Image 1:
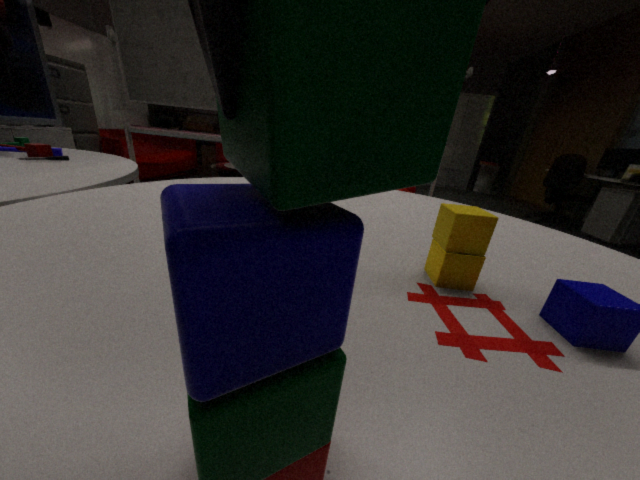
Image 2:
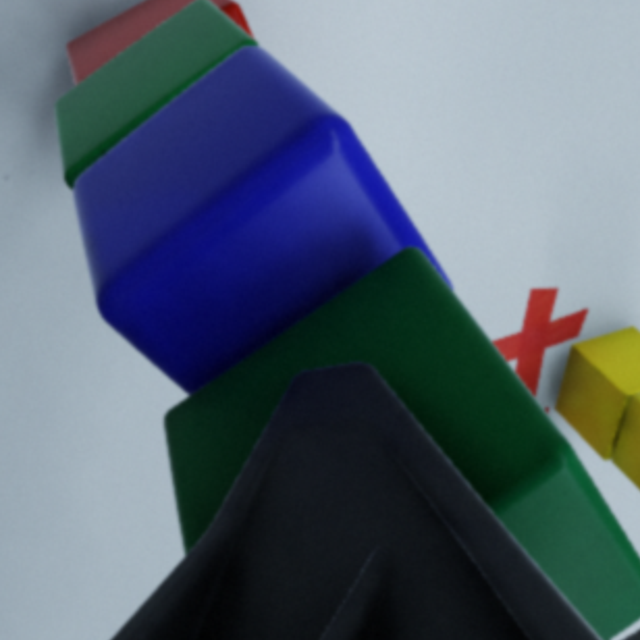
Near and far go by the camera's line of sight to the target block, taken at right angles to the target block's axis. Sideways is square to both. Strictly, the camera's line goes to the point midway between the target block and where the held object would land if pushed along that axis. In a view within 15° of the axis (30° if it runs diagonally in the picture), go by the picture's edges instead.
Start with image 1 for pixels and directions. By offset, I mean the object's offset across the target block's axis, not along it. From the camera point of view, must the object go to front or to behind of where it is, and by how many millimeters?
To front, 5.1 mm
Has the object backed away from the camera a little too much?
Yes
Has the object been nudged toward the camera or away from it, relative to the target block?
Away from it
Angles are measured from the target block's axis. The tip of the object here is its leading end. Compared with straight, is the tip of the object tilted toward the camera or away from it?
The tip is tilted 8° away from the camera.
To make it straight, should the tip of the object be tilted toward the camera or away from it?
The tip should be tilted 8° toward the camera.
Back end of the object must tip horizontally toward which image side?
Right
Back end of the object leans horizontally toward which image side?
Left
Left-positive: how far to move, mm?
19.5 mm
